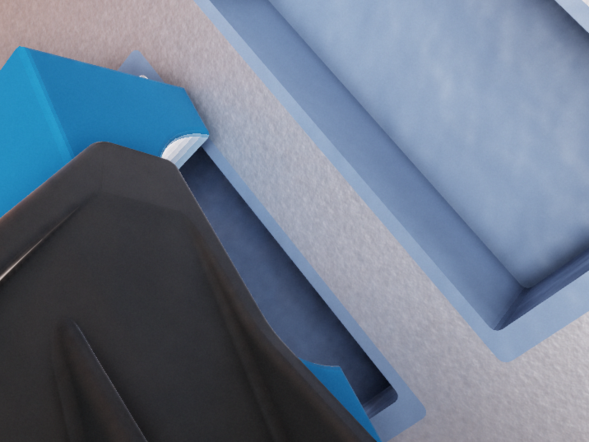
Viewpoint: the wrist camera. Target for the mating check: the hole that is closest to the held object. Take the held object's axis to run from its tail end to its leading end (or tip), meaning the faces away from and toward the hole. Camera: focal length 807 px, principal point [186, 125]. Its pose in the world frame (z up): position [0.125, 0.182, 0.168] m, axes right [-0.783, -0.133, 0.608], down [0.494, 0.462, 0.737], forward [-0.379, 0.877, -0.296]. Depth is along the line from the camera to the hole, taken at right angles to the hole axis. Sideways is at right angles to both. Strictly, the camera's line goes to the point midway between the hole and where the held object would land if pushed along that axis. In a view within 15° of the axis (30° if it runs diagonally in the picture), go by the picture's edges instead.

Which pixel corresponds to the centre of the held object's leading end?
[204, 302]
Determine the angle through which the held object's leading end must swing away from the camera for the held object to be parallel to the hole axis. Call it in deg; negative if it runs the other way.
1
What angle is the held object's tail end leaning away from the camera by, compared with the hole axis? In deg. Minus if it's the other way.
1
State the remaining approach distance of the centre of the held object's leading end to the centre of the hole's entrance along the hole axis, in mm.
11 mm
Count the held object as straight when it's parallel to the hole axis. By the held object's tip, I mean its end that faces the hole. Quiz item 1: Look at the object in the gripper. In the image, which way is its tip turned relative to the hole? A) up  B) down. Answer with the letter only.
B
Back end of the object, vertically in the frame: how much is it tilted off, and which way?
19°, up
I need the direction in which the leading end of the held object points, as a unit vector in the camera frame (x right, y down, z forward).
[0.69, 0.14, 0.71]
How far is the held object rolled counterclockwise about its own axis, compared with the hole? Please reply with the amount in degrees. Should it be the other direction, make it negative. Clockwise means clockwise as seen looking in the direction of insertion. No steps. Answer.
1
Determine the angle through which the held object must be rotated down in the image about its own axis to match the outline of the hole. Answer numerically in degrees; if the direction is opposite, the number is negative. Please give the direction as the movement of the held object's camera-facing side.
1
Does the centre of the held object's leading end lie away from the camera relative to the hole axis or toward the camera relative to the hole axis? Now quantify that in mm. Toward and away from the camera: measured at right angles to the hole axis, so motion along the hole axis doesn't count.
Toward, 8 mm
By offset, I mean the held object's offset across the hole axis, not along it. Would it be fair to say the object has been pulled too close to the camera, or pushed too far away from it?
pulled
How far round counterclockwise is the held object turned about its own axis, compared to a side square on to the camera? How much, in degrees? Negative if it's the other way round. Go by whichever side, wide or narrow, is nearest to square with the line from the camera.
32
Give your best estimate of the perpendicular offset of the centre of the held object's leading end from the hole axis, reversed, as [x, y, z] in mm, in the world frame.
[4.1, 5.8, -4.5]
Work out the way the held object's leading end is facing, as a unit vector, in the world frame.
[-0.74, 0.60, 0.32]
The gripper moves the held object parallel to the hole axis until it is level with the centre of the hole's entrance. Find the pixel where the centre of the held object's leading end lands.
[241, 281]
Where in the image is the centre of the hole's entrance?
[197, 284]
